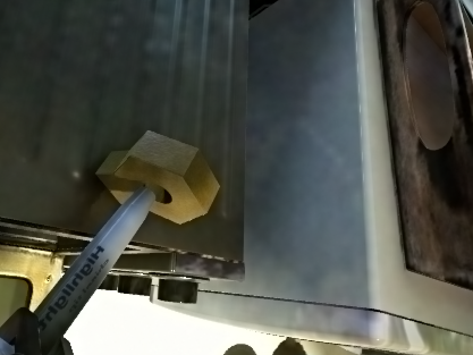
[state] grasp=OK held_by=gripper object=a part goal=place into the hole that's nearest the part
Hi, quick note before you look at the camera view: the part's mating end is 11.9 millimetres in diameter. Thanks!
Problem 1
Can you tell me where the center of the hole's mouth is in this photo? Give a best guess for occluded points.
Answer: [157, 193]

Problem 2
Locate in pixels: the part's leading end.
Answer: [147, 193]

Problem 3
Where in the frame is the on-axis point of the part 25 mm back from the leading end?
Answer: [116, 233]

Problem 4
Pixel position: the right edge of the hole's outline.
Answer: [171, 201]

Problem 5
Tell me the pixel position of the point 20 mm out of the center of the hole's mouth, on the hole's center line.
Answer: [137, 226]

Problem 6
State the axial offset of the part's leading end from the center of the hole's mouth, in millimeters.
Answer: 4.0

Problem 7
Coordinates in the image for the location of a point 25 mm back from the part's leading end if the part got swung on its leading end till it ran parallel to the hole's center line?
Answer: [121, 236]

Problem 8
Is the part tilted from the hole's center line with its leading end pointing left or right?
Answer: Right

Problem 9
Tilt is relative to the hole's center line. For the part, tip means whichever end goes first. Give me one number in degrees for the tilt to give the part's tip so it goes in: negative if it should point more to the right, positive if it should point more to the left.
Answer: +5°
